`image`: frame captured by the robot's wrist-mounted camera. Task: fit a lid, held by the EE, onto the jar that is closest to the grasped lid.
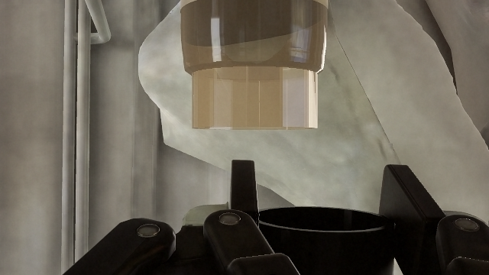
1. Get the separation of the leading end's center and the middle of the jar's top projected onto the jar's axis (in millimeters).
26.5 mm
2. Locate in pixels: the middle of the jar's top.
(253, 129)
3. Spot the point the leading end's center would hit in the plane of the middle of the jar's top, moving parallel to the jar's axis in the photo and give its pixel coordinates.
(321, 129)
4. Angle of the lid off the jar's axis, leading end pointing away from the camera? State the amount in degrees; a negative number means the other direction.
-2
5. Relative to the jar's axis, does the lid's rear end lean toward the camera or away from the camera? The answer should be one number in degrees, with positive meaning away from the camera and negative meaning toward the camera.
2
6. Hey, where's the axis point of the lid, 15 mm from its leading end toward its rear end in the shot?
(318, 266)
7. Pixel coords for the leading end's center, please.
(320, 217)
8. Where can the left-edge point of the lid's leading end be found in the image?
(247, 214)
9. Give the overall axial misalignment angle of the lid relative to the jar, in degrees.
2 deg
